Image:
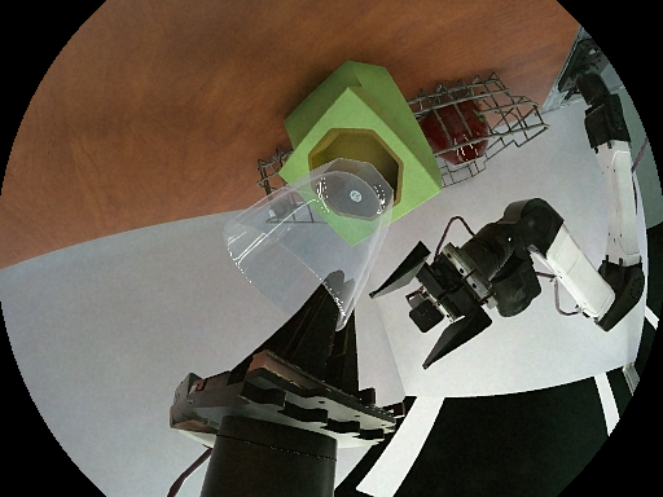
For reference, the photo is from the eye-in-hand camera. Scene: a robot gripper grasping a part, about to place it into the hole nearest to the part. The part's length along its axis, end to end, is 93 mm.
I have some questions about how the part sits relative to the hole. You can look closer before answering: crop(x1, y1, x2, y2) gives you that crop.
crop(210, 90, 450, 330)
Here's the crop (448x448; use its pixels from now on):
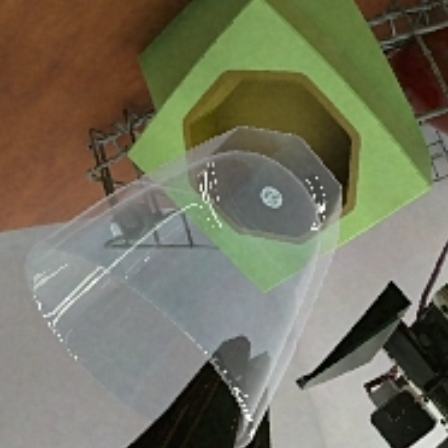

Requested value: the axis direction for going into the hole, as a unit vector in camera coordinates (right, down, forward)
[0.40, -0.60, 0.69]

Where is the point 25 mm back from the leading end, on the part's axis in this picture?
(243, 228)

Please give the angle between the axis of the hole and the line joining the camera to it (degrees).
29

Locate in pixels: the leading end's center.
(273, 195)

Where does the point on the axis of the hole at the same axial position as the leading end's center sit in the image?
(256, 171)

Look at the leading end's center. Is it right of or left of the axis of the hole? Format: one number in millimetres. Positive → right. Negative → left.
+8

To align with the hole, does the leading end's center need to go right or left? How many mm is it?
8 mm left

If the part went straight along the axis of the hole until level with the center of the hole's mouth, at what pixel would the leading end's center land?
(282, 183)

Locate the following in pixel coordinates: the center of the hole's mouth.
(266, 161)

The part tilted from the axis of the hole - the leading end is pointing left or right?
Right

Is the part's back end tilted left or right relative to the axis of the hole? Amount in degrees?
8° left

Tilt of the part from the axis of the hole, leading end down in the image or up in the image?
Up

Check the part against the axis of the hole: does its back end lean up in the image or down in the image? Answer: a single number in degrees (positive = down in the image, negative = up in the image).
+7

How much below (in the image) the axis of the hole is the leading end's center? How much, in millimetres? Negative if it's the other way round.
+9
